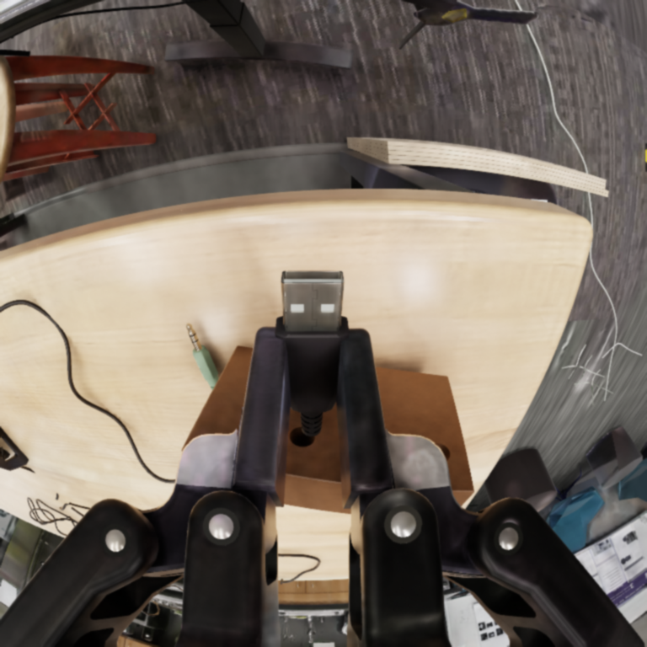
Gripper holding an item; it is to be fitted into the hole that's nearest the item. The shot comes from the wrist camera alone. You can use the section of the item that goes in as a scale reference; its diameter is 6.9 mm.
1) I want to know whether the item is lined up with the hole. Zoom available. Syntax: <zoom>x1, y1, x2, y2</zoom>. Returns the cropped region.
<zoom>230, 330, 390, 490</zoom>
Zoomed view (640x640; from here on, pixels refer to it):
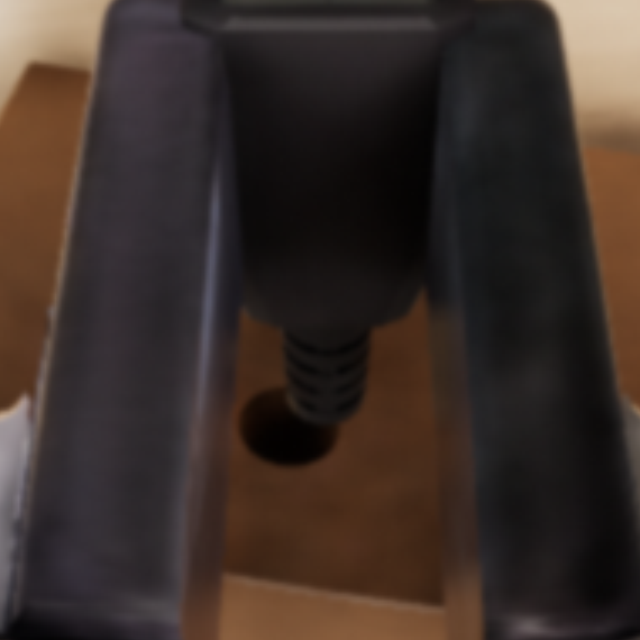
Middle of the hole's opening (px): (289, 425)
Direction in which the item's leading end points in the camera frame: [-0.03, 0.75, 0.66]

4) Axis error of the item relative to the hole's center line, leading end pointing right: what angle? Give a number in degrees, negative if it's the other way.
3

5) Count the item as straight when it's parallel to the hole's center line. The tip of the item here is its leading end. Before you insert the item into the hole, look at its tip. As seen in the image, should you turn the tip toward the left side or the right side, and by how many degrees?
The left side, 3 degrees
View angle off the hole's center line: 37°
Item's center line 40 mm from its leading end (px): (327, 39)
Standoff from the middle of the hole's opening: 1.26 cm
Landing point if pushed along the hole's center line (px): (315, 480)

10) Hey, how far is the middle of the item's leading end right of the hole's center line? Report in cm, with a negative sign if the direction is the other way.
0.29

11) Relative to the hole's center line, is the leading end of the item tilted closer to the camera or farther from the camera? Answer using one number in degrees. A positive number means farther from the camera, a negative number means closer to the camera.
9

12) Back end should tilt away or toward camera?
away

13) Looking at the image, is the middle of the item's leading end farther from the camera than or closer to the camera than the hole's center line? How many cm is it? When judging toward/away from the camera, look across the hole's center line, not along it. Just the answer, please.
Closer, 0.58 cm

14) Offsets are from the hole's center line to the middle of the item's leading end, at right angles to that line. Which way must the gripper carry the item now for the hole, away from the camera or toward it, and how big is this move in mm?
Away from the camera, 5.8 mm.
